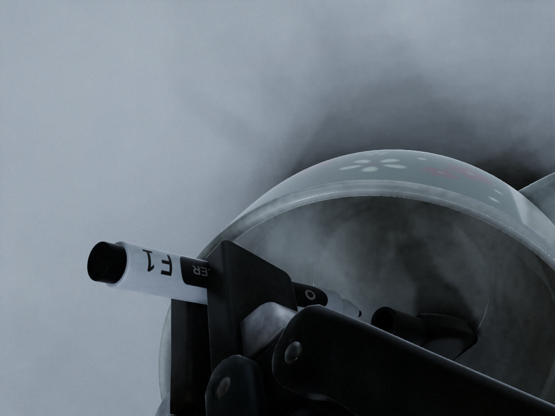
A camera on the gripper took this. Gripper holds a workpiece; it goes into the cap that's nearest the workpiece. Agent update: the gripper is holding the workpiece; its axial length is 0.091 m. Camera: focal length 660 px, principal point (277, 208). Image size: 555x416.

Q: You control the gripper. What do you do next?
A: Swing the workpiece's back end 4° up in the image, pivoting on its leading end. Move the workpiece 2.4 mm away from the camera. Then slide it straight in.
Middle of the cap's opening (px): (383, 322)
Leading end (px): (361, 314)
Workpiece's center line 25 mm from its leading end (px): (308, 303)
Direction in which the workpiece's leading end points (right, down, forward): [0.68, 0.23, 0.70]
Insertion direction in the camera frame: [0.67, 0.30, 0.68]
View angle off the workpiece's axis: 36°
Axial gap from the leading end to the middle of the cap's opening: 15.1 mm
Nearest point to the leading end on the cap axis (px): (355, 313)
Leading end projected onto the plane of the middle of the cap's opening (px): (389, 323)
